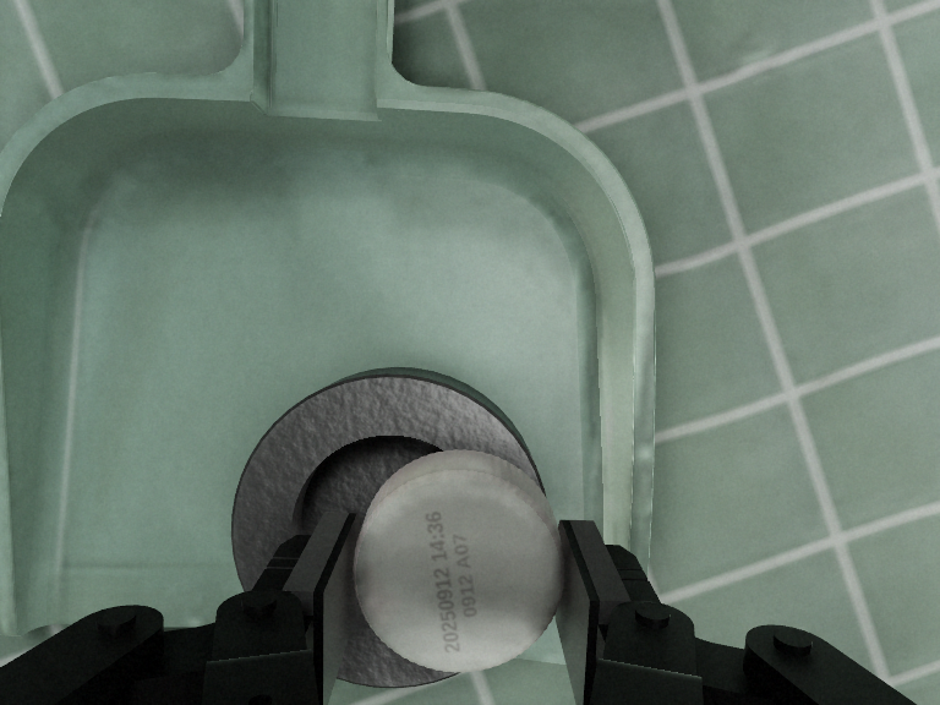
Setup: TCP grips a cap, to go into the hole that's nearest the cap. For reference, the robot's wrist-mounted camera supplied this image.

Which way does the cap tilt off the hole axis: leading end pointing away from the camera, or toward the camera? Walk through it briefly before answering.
Leading end at [460, 544]
10 mm back along its center line: [459, 564]
If it were straight, that would be at [459, 560]
The difference has a component of 4.7 px away from the camera
At about 4.97 px/mm, that's 4.7 / 4.97 = 0.9 mm
Its rear end leans asin(0.9 / 10) = 5° that way, so its leading end points toward the camera
Answer: toward
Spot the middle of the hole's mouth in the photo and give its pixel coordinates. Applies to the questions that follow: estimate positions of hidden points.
[390, 533]
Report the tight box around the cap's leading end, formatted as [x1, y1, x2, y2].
[361, 448, 558, 635]
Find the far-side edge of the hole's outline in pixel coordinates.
[371, 629]
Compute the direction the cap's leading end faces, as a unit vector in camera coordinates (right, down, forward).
[0.01, -0.15, 0.99]
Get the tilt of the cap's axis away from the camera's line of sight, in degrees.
23°
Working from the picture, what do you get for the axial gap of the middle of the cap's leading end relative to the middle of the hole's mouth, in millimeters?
3.1 mm
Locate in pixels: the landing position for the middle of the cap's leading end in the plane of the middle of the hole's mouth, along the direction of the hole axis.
[460, 539]
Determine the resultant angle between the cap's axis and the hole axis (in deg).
5°
